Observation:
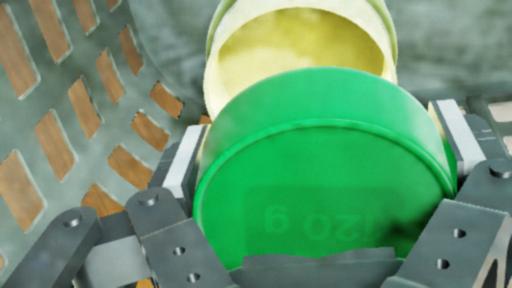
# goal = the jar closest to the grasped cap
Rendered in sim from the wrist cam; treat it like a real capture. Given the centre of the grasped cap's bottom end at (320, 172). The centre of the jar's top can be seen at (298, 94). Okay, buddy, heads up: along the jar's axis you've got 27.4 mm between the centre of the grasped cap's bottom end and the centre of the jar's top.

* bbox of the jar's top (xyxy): [204, 1, 396, 170]
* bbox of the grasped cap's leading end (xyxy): [201, 66, 443, 253]
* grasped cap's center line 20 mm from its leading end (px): (321, 221)
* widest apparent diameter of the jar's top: 194 px
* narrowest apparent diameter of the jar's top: 168 px
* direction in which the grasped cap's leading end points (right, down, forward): [0.07, -0.59, 0.80]
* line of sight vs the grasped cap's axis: 39°
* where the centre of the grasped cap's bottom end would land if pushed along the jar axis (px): (318, 121)
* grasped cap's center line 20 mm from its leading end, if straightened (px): (321, 219)
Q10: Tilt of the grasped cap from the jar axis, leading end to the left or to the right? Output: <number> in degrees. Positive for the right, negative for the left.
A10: 0
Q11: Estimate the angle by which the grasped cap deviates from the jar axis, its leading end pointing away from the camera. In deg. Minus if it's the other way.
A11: -2
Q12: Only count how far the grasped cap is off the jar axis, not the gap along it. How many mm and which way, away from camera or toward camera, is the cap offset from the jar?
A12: 10 mm away from the camera.
